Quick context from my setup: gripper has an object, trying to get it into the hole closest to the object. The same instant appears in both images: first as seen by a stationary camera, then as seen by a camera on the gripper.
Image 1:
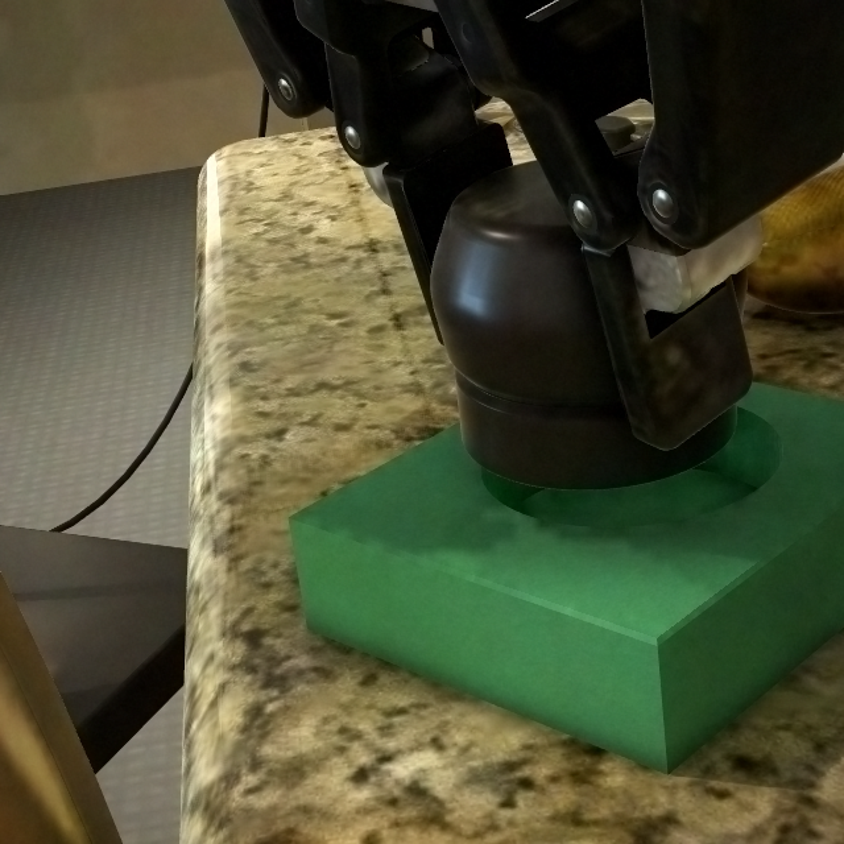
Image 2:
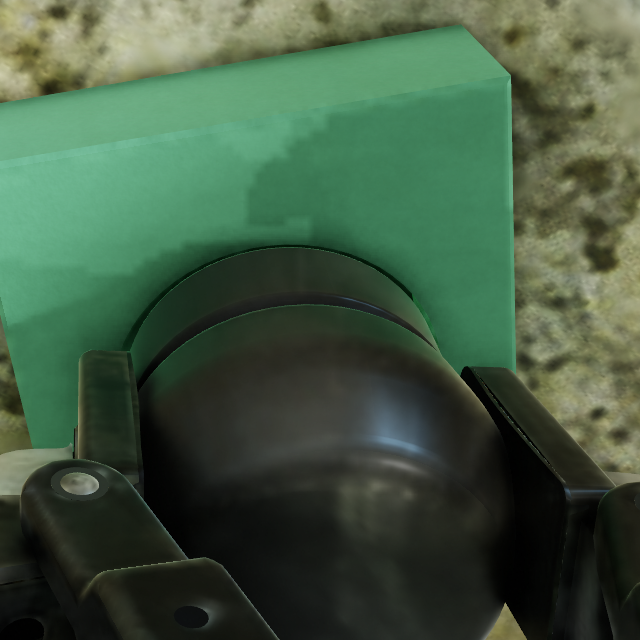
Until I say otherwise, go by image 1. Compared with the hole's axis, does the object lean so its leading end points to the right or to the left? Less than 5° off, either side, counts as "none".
none
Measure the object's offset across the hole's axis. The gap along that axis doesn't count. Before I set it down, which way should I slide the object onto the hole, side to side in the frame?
Right
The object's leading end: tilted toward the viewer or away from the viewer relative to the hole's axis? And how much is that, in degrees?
1° away
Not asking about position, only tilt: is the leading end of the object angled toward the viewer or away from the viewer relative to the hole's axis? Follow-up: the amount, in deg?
1° away
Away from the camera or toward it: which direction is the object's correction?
Away from the camera.
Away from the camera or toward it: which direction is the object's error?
Toward the camera.
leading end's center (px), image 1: [598, 427]
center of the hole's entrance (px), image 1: [630, 455]
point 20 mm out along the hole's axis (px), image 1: [621, 351]
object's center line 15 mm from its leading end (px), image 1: [593, 348]
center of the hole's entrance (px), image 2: [277, 389]
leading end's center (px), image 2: [279, 380]
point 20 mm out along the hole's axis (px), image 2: [300, 472]
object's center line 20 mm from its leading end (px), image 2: [300, 469]
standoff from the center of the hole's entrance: 9 mm
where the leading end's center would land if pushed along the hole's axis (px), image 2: [269, 346]
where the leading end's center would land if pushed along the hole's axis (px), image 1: [602, 475]
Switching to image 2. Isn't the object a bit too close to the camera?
Yes
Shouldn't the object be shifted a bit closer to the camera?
No
